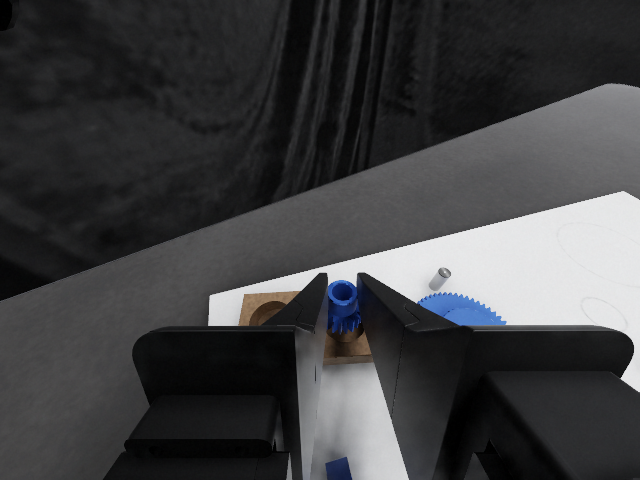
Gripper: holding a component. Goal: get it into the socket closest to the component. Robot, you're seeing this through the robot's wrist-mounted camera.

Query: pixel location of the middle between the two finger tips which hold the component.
[339, 282]
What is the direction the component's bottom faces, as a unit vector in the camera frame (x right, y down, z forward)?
[0.02, 0.78, 0.62]
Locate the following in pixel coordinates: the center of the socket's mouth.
[343, 318]
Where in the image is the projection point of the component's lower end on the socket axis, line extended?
[344, 316]
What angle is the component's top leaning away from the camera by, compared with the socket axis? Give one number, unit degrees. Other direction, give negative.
12
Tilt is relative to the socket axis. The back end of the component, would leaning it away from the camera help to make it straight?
No
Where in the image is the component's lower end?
[340, 315]
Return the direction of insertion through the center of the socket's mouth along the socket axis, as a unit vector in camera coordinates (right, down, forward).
[0.03, 0.64, 0.77]
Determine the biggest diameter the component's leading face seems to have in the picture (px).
41 px
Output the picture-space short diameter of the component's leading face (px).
36 px
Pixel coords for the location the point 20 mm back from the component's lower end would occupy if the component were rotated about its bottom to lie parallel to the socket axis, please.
[342, 299]
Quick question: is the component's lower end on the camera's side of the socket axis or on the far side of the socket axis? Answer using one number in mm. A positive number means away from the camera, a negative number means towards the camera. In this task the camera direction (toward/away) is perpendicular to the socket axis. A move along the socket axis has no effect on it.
0.2
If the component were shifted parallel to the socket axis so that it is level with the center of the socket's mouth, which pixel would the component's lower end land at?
[340, 317]
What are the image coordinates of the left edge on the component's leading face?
[320, 312]
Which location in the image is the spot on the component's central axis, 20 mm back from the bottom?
[342, 292]
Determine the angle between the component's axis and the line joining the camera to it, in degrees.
33°
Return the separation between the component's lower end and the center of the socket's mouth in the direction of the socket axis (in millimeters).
2.9 mm
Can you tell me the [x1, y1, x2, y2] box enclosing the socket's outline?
[321, 296, 366, 342]
